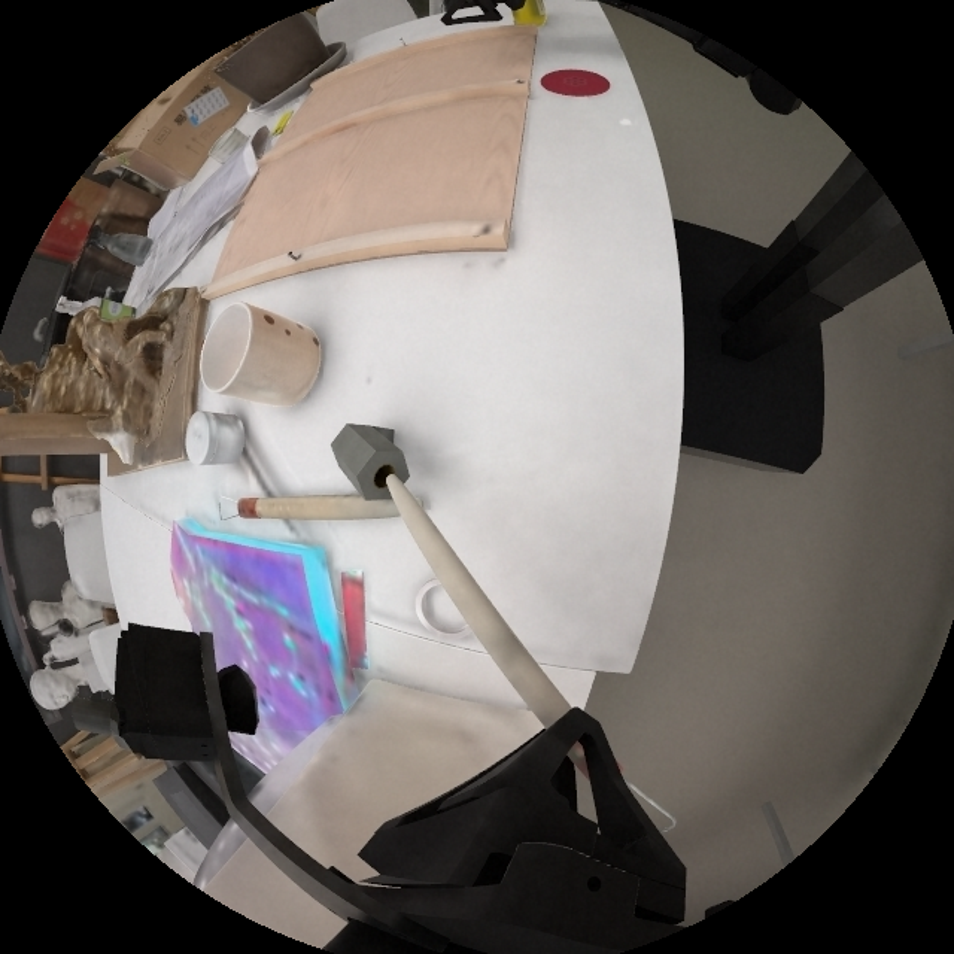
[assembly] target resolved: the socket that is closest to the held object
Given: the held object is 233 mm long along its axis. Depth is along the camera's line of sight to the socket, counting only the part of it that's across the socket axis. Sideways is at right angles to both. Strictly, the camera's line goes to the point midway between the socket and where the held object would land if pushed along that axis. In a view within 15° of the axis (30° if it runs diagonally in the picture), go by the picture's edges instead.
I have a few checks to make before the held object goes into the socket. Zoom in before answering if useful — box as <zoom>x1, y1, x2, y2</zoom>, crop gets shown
<zoom>320, 400, 470, 550</zoom>
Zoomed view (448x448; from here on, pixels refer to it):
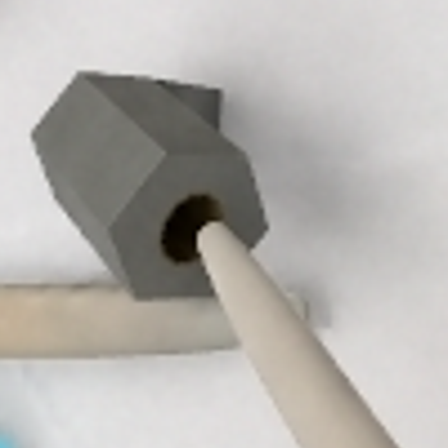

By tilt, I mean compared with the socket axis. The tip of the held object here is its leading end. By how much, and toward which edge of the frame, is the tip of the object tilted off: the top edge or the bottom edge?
10° toward the top edge

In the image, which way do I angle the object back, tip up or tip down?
Tip down
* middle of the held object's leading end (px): (208, 232)
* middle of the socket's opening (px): (191, 229)
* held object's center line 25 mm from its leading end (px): (259, 311)
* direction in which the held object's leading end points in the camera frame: [-0.54, -0.60, 0.59]
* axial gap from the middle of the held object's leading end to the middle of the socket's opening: 6.6 mm
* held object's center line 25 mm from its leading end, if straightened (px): (267, 288)
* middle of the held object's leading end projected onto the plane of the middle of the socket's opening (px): (195, 218)
